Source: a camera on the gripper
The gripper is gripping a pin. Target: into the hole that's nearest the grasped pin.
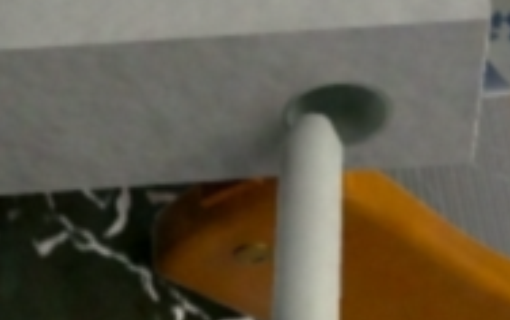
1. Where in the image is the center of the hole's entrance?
[337, 115]

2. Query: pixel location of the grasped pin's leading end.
[312, 121]

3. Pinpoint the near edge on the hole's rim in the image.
[335, 84]

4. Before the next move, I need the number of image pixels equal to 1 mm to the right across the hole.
7.7

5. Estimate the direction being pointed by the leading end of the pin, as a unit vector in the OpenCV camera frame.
[0.02, -0.88, 0.48]

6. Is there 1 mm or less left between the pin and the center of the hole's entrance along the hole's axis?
Yes

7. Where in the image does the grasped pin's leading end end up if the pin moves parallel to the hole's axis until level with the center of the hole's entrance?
[312, 117]

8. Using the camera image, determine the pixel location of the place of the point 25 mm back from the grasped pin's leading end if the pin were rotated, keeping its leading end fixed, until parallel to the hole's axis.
[325, 287]

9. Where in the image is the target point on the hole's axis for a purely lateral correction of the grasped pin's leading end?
[337, 118]

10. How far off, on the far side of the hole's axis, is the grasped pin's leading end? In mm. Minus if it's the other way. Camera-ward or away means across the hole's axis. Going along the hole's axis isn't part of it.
0.1

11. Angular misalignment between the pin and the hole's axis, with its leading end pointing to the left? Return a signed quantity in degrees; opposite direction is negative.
-5

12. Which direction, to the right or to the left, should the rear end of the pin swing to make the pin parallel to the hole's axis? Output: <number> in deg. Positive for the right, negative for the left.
5

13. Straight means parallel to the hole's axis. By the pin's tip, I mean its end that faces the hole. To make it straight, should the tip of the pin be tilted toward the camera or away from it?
The tip should be tilted 5° away from the camera.

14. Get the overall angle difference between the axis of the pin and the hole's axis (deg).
7°
